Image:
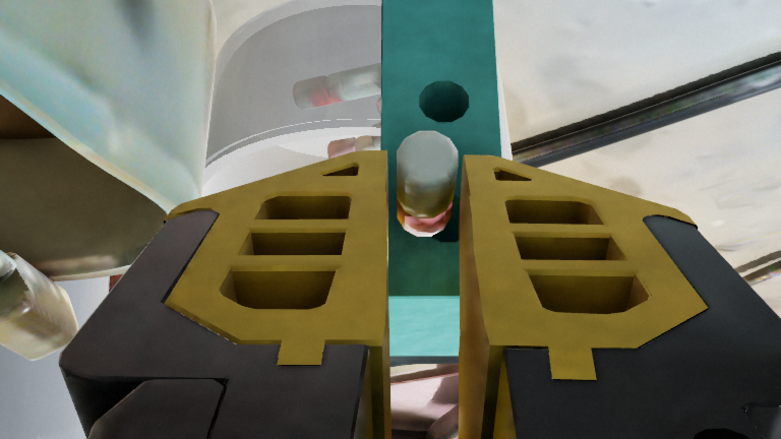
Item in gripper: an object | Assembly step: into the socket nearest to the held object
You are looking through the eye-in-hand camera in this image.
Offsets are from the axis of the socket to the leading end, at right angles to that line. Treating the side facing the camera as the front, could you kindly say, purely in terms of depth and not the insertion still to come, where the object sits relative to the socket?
In front of it

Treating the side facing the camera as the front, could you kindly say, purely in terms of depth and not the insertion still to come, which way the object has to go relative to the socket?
Toward the back

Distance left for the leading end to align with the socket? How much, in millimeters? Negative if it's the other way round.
-3.8

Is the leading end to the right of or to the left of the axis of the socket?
left

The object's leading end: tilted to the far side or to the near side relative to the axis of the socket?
far side

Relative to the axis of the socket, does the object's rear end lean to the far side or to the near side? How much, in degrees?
7 degrees to the near side
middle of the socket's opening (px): (447, 218)
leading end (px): (423, 213)
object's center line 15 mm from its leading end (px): (426, 177)
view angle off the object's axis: 20 degrees
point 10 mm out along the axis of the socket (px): (450, 190)
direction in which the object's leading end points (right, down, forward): [0.01, 0.33, 0.94]
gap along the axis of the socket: 10.1 mm
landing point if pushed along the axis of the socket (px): (422, 241)
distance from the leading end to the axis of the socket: 5.9 mm
